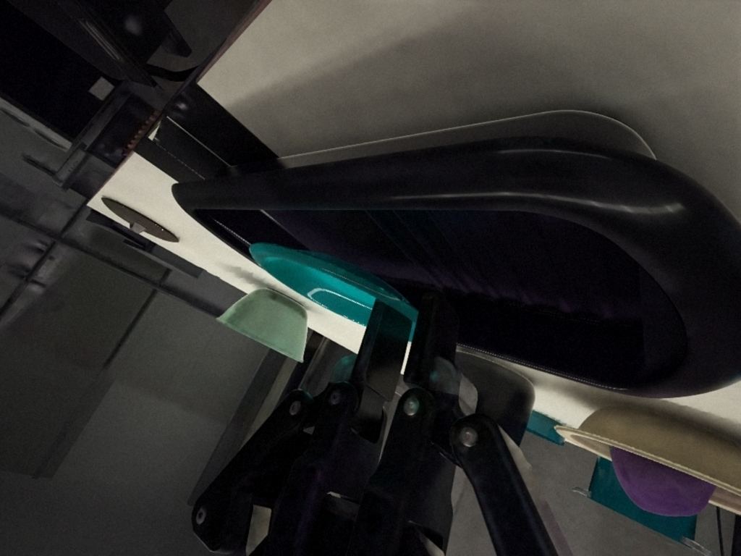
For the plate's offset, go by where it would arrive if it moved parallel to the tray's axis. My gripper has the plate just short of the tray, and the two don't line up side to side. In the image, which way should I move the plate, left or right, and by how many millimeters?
Right, 10.7 mm
